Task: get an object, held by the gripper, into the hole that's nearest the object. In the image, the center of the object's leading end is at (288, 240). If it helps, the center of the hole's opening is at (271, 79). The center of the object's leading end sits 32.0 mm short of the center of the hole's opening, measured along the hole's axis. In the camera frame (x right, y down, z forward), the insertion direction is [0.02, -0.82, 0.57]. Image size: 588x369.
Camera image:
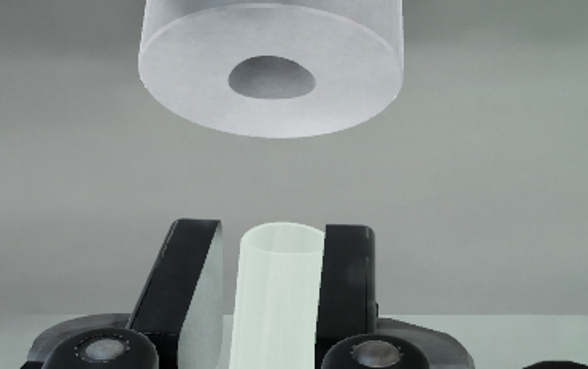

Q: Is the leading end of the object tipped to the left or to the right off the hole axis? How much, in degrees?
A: 1° right
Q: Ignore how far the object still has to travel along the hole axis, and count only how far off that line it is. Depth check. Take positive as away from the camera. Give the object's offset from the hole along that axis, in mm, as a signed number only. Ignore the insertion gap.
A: -5.3
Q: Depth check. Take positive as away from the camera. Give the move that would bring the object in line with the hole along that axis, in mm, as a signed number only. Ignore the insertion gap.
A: +5.3
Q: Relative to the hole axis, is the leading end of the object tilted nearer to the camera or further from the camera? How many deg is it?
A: 1° nearer
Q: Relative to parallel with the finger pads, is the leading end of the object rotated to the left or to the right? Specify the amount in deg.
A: 0°
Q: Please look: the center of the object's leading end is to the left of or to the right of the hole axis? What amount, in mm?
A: 4.2 mm right
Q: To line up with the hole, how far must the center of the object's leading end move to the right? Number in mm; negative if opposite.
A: -4.2
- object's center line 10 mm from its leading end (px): (284, 302)
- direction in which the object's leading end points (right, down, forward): [0.04, -0.83, 0.55]
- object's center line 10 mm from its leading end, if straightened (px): (285, 302)
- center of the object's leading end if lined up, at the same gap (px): (261, 251)
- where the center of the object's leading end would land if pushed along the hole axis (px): (295, 65)
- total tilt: 2°
